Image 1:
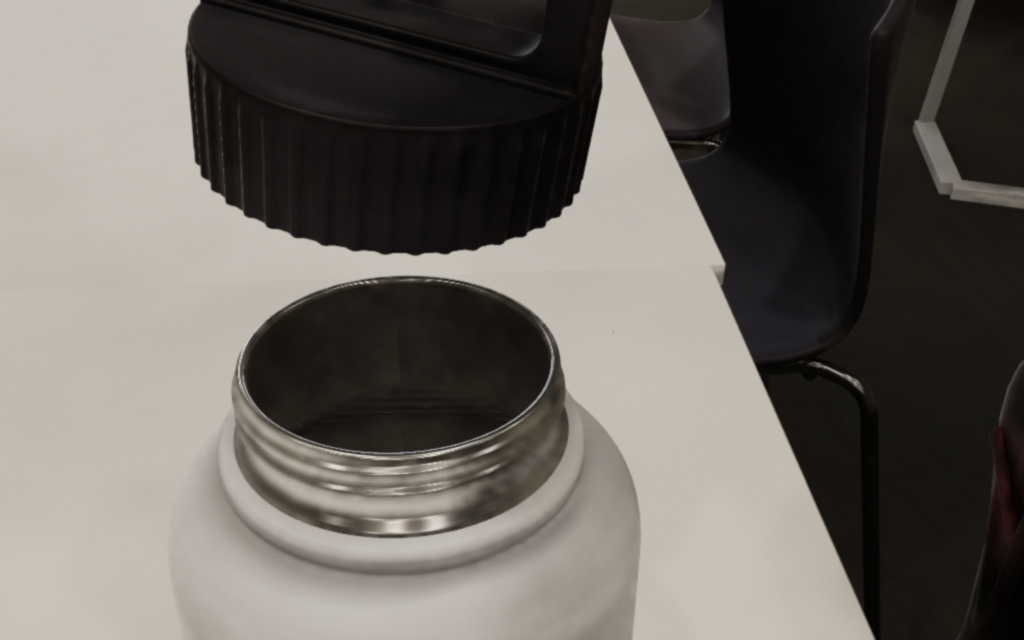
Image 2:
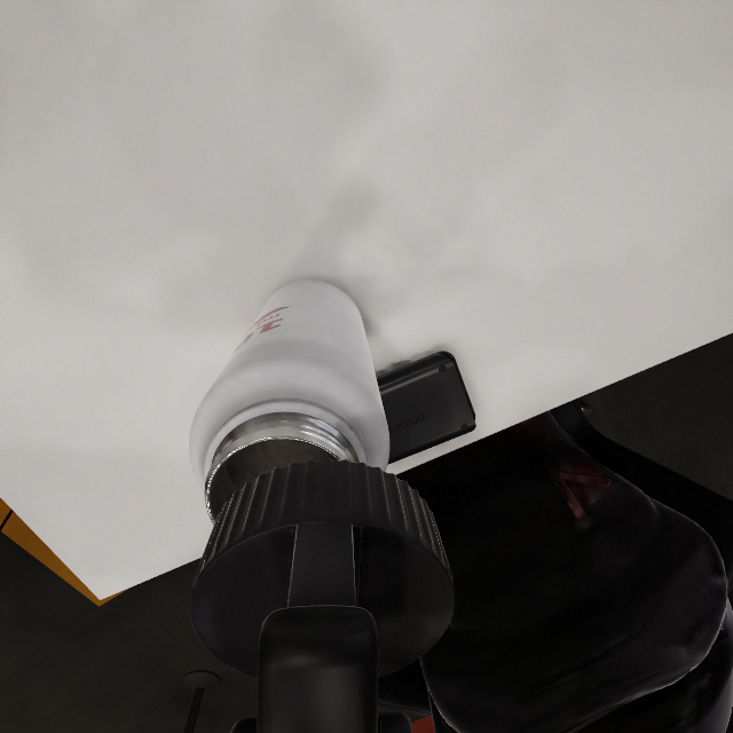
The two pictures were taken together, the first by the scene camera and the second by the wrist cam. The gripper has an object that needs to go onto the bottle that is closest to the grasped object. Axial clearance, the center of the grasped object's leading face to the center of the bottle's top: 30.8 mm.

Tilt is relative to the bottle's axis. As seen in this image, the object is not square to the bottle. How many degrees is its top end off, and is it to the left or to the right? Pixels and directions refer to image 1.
6 degrees, to the right
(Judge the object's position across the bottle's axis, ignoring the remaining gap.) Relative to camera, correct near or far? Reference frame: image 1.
Near
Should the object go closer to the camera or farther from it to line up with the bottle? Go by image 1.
Closer
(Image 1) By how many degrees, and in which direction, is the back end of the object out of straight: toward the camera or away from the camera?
3°, toward the camera
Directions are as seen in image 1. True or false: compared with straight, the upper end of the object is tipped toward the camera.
True
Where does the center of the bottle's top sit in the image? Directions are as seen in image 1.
[399, 355]
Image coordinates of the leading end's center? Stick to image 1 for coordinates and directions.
[392, 152]
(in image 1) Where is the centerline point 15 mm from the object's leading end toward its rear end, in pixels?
[397, 73]
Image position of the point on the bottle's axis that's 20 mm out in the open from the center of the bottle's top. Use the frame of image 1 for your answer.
[394, 257]
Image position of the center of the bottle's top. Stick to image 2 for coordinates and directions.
[283, 502]
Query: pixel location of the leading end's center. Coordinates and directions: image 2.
[326, 545]
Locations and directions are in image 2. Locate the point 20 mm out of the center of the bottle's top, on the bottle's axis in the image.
[276, 541]
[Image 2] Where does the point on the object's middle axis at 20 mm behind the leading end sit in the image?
[325, 608]
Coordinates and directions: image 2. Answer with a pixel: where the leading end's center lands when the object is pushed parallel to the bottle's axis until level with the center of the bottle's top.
[327, 484]
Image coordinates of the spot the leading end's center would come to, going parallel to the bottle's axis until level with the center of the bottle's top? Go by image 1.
[399, 301]
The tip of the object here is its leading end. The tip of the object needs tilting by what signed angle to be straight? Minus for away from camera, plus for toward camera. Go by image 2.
-6°
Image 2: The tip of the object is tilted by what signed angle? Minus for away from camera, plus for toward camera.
+6°
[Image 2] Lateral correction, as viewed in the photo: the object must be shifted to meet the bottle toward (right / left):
Left
